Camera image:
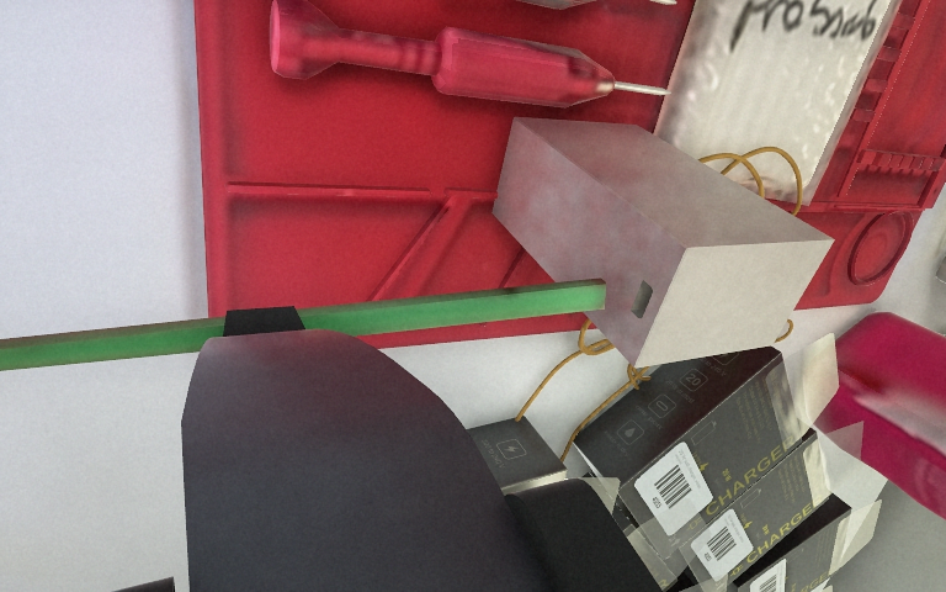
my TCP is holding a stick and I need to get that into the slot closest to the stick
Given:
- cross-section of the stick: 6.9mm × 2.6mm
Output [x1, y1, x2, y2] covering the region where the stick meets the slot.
[490, 200, 680, 390]
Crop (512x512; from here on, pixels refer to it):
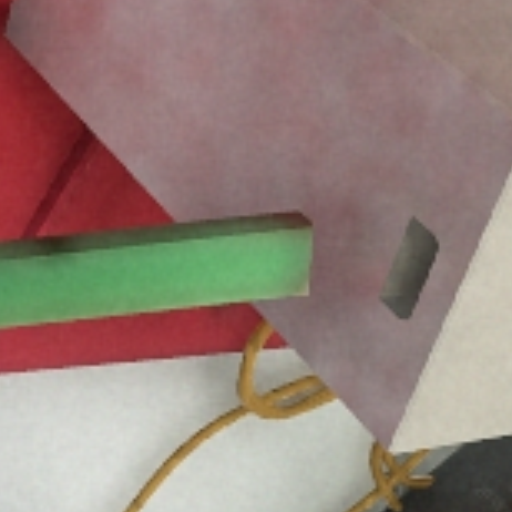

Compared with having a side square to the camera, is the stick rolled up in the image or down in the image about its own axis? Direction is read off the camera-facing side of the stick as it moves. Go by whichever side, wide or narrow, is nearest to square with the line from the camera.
down

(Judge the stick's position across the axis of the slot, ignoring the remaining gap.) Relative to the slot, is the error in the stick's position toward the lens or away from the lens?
Away from the lens

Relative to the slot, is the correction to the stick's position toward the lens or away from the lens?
Toward the lens

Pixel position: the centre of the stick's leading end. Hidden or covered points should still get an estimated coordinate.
[312, 257]

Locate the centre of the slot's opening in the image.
[409, 271]

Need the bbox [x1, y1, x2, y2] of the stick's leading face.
[294, 218, 326, 293]

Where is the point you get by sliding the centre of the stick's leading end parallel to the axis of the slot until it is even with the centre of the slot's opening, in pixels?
[362, 252]
